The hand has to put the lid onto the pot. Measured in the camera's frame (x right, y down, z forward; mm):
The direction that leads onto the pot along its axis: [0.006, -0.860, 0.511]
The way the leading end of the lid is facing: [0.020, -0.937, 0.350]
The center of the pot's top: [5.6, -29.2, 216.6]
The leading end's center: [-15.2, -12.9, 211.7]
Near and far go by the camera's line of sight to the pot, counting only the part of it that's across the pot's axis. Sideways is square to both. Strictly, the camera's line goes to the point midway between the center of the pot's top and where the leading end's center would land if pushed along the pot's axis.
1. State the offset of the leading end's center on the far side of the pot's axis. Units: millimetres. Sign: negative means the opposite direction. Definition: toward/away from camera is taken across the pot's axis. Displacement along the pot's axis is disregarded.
4.8
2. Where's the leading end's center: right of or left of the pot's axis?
Left
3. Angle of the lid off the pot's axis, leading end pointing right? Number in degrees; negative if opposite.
0.5
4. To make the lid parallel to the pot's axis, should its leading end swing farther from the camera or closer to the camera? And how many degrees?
Farther, 10.3°
